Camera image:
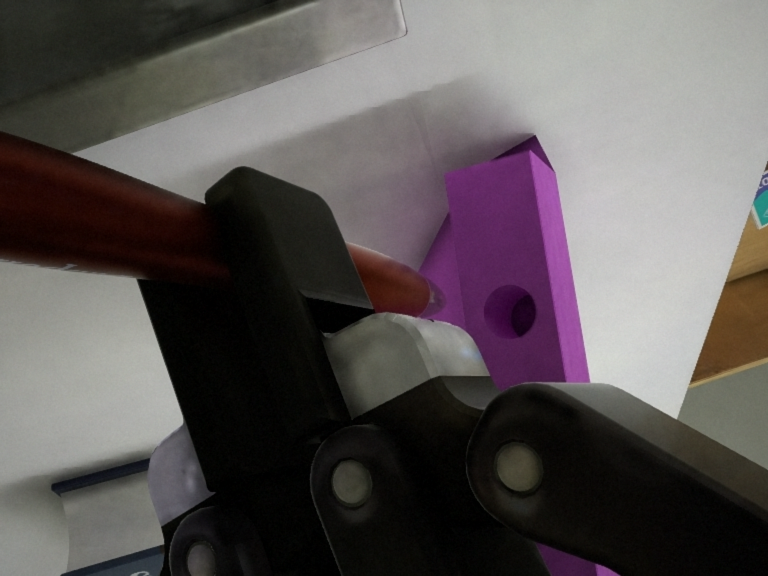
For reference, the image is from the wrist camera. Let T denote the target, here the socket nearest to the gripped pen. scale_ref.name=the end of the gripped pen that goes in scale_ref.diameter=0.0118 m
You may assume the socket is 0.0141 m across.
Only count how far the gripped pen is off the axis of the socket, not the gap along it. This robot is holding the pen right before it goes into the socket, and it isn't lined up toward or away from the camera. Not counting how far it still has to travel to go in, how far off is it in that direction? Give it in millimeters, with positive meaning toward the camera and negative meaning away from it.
-6 mm

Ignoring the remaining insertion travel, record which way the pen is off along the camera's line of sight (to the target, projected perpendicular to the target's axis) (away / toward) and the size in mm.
Away, 6 mm

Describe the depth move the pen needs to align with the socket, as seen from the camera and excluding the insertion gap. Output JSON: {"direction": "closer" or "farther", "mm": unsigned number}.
{"direction": "closer", "mm": 6}

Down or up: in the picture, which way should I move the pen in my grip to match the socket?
up

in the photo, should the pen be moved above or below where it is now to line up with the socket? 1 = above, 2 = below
1
